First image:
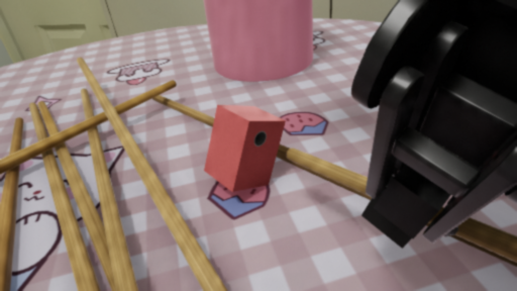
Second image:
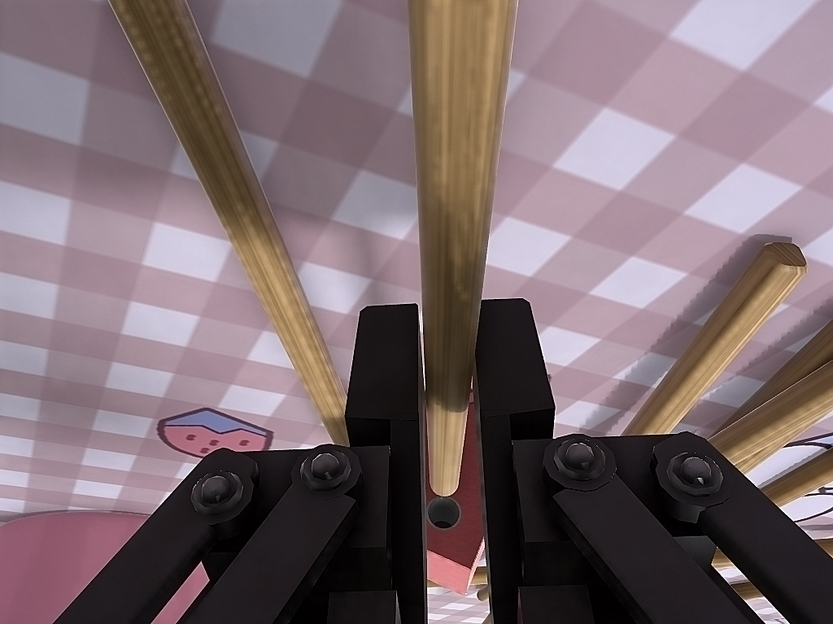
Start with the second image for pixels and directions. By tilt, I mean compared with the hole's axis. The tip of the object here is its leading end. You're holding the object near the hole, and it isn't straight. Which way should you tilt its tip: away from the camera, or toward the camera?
toward

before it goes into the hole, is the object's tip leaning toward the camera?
no
